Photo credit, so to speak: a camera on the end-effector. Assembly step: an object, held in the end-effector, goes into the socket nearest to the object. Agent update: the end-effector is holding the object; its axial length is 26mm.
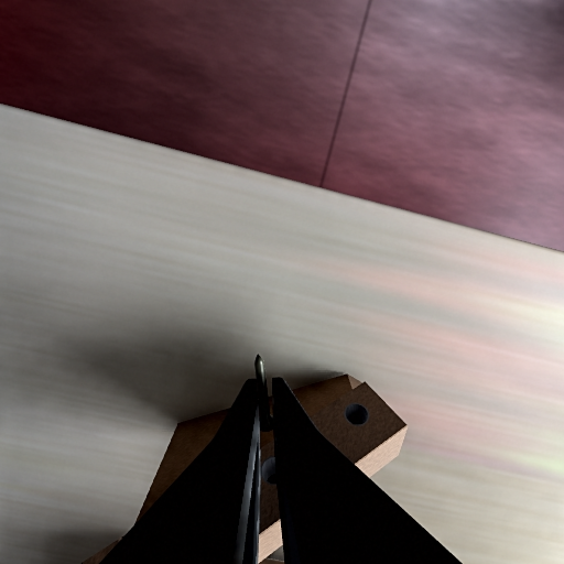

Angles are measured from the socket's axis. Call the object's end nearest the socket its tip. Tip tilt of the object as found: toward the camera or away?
As found, the tip is tilted 16° toward the camera.
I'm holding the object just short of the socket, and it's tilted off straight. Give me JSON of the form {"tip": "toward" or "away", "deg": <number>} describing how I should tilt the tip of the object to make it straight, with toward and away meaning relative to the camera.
{"tip": "away", "deg": 16}
